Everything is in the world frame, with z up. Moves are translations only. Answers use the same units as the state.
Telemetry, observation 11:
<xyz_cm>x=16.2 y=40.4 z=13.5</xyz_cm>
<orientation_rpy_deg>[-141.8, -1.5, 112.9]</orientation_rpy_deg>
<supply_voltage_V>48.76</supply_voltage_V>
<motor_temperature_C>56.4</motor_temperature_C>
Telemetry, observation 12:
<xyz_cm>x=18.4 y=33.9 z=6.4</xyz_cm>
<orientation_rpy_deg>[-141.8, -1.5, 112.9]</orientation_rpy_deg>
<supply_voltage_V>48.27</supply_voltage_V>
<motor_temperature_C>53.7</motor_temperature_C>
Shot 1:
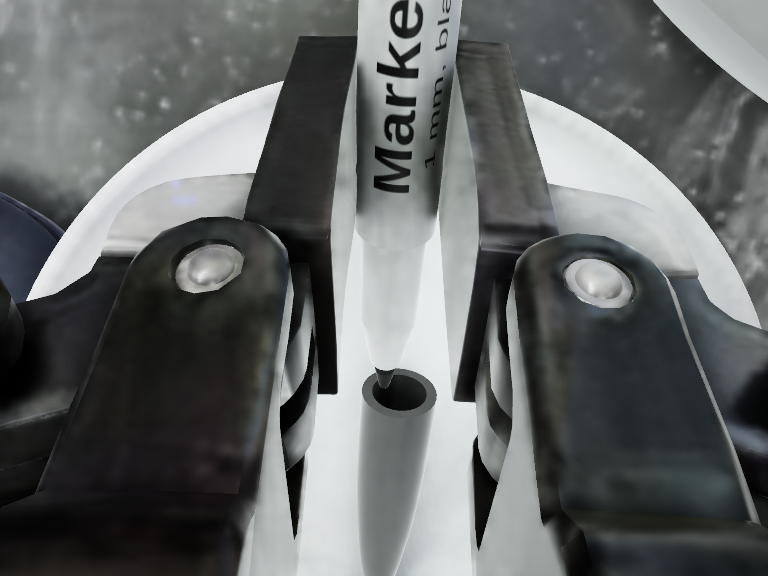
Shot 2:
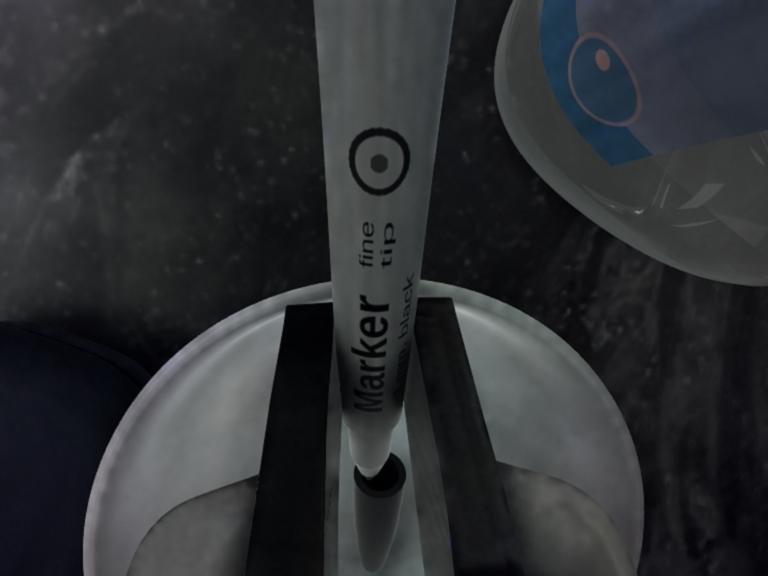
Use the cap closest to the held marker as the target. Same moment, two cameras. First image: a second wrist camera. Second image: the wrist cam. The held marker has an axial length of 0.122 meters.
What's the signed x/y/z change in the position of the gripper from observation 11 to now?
x=2.2 y=-6.5 z=-7.1
